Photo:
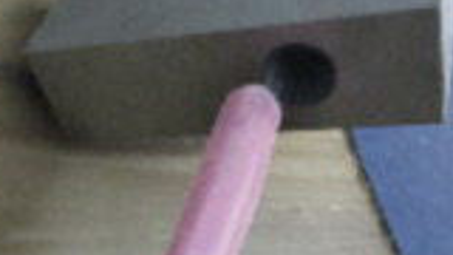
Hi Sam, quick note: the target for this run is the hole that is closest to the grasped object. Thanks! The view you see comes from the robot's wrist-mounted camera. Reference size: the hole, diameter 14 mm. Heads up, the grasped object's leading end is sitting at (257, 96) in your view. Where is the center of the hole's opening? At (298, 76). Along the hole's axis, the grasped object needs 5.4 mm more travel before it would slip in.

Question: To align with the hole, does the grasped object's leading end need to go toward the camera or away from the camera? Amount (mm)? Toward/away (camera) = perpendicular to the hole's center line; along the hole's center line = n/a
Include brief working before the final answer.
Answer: Leading end at (257, 96), hole at (298, 76)
Gap along the axis ≈ 5.4 mm
Pushed straight in, it lands at (263, 78)
Its miss has a component of 11.9 px away from the camera
Scale that way ≈ 4.39 px/mm
Offset = 11.9 / 4.39 = 2.7 mm
=> Toward, 2.7 mm
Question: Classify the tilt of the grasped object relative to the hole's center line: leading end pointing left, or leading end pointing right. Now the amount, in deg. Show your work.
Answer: Leading end at (257, 96)
30 mm back along its center line: (212, 218)
If it were straight, that would be at (217, 217)
The difference has a component of 3.9 px left
At about 6.29 px/mm, that's 3.9 / 6.29 = 0.6 mm
Its rear end leans asin(0.6 / 30) = 1° that way, so its leading end points right
=> Right, 1°
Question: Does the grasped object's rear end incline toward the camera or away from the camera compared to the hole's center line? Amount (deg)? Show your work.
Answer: Leading end at (257, 96)
30 mm back along its center line: (212, 218)
If it were straight, that would be at (217, 217)
The difference has a component of 2.8 px away from the camera
At about 4.01 px/mm, that's 2.8 / 4.01 = 0.7 mm
Its rear end leans asin(0.7 / 30) = 1° that way, so its leading end points toward the camera
=> Away, 1°
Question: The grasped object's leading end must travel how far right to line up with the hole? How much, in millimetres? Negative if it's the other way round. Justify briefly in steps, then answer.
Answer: Leading end at (257, 96), hole at (298, 76)
Gap along the axis ≈ 5.4 mm
Pushed straight in, it lands at (263, 78)
Its miss has a component of 32.6 px left
Scale that way ≈ 5.41 px/mm
Offset = 32.6 / 5.41 = 6.0 mm
=> +6.0
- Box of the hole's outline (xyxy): [260, 42, 337, 106]
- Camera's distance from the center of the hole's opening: 13.8 cm
